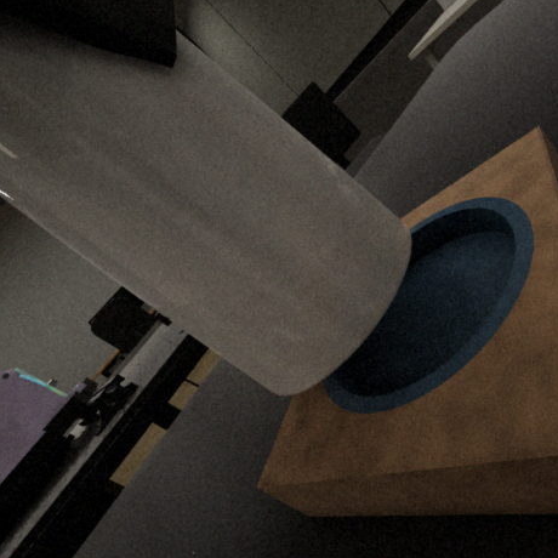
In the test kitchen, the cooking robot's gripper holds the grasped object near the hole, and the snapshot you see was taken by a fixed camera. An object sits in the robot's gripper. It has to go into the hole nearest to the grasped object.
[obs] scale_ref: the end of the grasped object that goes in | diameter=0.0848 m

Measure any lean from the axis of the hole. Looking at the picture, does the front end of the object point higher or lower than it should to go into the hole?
higher
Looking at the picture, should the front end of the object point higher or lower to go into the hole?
lower
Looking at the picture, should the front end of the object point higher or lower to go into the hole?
lower
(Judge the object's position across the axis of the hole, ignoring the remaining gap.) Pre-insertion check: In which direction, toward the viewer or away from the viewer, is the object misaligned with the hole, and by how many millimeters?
Away from the viewer, 15.9 mm
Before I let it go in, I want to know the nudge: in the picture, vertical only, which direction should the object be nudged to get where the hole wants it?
Up
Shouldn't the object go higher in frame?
Yes
